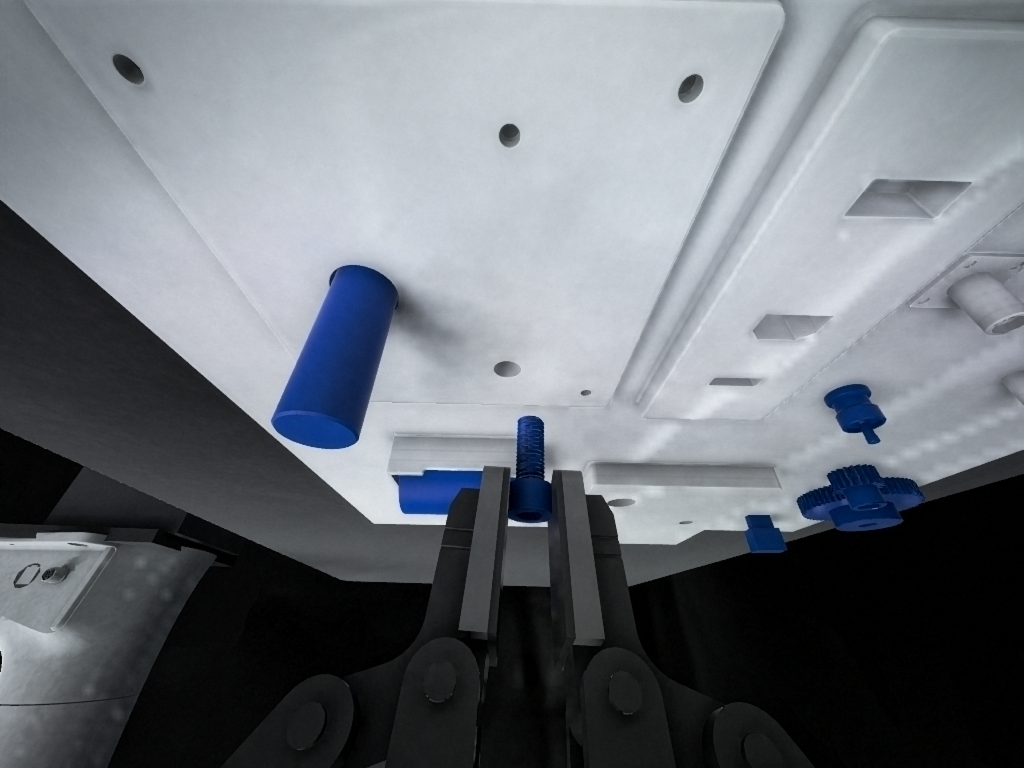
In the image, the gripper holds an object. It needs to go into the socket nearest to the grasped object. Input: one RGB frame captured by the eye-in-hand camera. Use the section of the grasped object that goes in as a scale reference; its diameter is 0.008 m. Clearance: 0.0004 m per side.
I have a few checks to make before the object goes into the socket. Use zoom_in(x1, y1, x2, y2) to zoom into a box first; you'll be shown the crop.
zoom_in(390, 310, 650, 570)
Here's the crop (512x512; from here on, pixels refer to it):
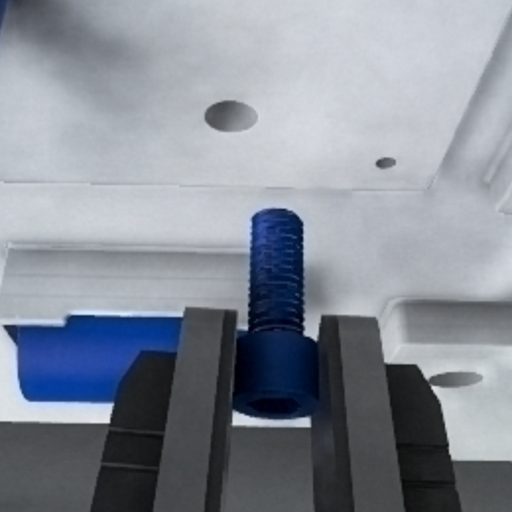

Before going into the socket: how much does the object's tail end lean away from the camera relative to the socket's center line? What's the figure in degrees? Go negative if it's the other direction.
-2

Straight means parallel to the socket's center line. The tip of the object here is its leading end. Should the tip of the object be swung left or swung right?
It should be swung left.

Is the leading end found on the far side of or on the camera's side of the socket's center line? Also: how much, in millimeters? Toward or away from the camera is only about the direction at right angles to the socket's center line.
0 mm

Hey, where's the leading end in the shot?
(277, 220)

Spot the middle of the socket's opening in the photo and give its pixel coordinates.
(231, 117)

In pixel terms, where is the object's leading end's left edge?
(251, 220)

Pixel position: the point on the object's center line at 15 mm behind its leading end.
(276, 311)

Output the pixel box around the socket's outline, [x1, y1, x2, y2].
[205, 101, 257, 133]

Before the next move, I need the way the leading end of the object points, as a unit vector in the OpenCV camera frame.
[0.04, -0.80, 0.60]

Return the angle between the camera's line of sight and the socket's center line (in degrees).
53

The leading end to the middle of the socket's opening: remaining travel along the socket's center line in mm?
20 mm

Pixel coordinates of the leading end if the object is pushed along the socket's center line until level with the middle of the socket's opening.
(275, 117)
